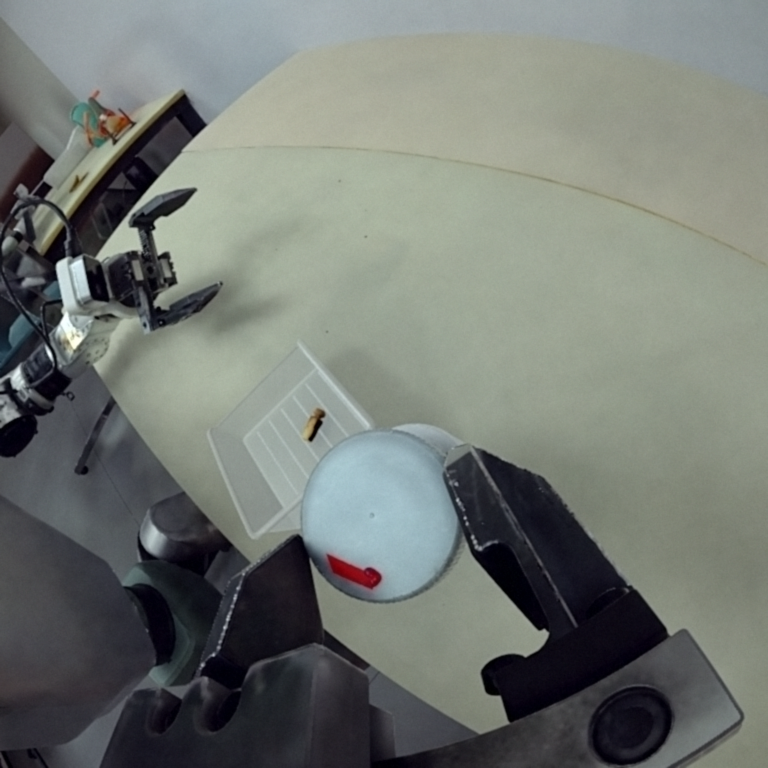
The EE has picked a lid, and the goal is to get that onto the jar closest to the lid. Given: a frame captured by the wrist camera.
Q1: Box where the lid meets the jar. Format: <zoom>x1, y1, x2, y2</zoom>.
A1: <zoom>180, 300, 540, 660</zoom>
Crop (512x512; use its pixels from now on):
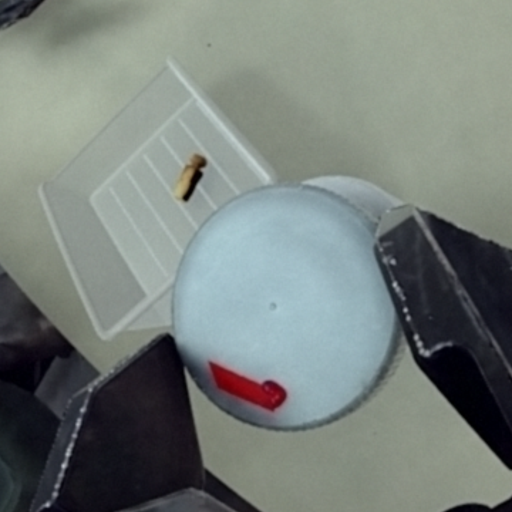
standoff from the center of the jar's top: 17.0 mm
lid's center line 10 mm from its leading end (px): (271, 306)
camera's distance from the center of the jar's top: 13.3 cm
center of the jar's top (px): (324, 264)
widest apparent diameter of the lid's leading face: 237 px
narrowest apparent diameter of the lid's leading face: 222 px
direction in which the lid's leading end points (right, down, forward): [0.41, 0.32, 0.86]
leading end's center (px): (292, 307)
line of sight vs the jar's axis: 17°
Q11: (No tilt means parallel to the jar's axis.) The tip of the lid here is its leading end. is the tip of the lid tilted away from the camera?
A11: no
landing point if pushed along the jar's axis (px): (315, 310)
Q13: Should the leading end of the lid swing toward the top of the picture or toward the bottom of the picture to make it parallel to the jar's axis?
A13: down
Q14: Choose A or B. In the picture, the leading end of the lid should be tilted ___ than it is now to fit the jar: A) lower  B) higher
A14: A
